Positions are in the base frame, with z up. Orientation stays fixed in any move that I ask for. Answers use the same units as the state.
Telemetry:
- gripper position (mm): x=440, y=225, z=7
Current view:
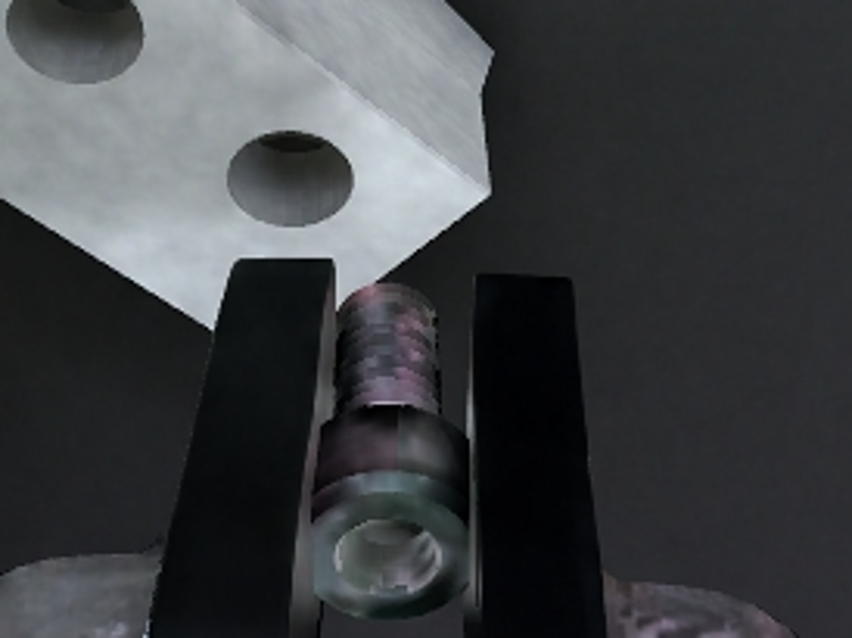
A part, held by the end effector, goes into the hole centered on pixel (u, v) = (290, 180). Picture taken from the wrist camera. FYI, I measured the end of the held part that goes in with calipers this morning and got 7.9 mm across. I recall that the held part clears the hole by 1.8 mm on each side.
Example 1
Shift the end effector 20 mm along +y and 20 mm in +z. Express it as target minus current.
x=0, y=20, z=20
